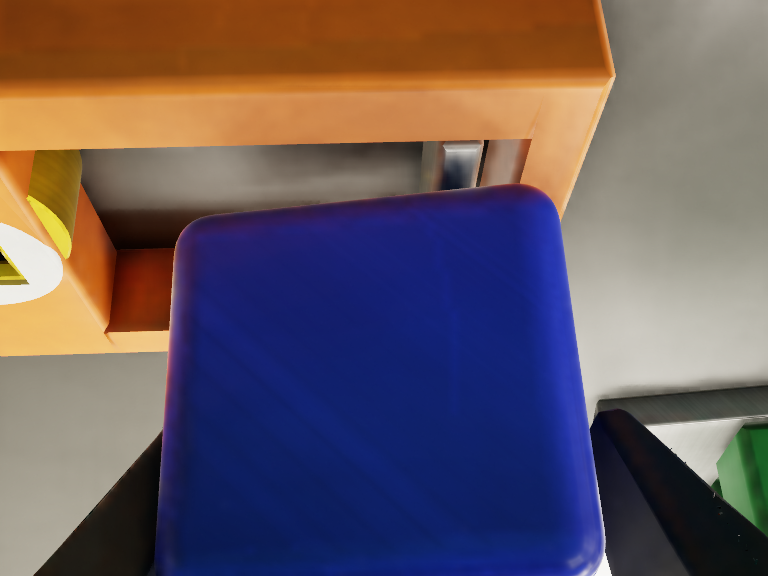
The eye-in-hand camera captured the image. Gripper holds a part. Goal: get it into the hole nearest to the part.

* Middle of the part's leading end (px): (382, 265)
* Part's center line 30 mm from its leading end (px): (394, 511)
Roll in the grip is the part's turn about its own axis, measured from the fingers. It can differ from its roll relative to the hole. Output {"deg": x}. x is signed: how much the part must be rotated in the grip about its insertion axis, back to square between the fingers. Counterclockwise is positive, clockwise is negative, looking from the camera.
{"deg": -10}
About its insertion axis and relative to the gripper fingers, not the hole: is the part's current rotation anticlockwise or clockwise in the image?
anticlockwise
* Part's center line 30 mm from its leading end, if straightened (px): (393, 509)
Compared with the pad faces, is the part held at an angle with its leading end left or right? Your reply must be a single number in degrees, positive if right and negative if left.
-1
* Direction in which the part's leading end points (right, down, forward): [-0.04, -0.91, 0.42]
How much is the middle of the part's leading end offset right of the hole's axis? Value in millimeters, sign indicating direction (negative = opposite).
12.8
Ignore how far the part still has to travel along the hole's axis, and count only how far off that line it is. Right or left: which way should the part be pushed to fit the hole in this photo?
It should be pushed to the left.
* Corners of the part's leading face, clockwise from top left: (177, 208), (546, 167), (538, 309), (267, 334)
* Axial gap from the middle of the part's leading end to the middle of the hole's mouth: 2.6 mm
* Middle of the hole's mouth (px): (280, 252)
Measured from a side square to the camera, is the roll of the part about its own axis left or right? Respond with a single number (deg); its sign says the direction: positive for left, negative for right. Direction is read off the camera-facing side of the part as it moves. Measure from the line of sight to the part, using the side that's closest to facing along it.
7
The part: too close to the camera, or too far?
Too close
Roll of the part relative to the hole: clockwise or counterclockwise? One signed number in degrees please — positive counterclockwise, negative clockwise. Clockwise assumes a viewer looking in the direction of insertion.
9
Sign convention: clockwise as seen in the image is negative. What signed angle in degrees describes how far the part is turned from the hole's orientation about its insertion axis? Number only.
9
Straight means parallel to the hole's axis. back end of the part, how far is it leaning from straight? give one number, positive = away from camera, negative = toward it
+2°
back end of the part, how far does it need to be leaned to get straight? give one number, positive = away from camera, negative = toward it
-2°
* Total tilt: 2°
